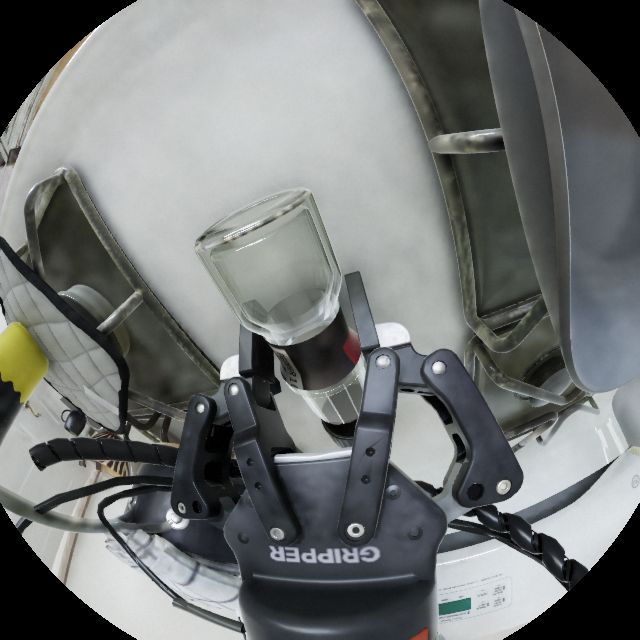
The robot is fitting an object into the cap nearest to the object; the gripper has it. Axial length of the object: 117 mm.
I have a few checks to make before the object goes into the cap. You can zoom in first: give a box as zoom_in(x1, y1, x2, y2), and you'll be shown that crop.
zoom_in(140, 200, 450, 510)
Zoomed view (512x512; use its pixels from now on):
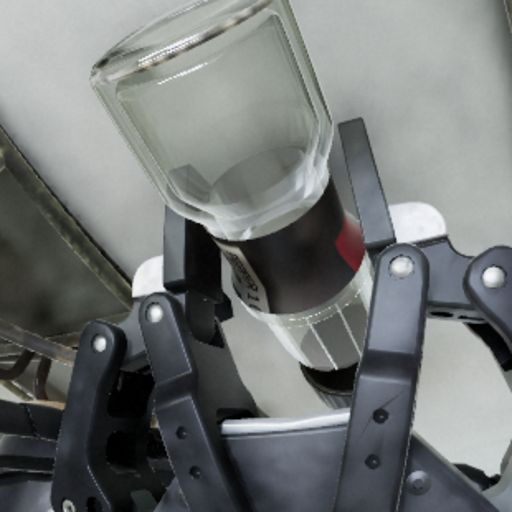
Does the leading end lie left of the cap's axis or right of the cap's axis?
Left
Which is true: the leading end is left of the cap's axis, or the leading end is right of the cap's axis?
Left
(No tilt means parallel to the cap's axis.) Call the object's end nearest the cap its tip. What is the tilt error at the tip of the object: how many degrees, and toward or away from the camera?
3° away from the camera
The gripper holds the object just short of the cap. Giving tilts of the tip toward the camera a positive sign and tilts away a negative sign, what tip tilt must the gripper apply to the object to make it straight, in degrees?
+3°
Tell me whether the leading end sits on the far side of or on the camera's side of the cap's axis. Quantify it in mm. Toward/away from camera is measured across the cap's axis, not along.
2.1 mm to the far side
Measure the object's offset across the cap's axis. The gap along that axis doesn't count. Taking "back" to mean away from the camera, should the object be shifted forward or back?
forward
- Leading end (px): (333, 327)
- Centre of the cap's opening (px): (350, 345)
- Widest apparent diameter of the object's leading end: 97 px
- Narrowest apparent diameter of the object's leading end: 79 px
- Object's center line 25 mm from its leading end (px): (313, 288)
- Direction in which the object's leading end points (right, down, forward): [0.33, 0.73, 0.60]
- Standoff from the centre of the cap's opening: 12.9 mm
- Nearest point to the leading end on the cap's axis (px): (341, 328)
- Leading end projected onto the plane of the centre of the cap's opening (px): (342, 344)
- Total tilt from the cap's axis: 3 degrees
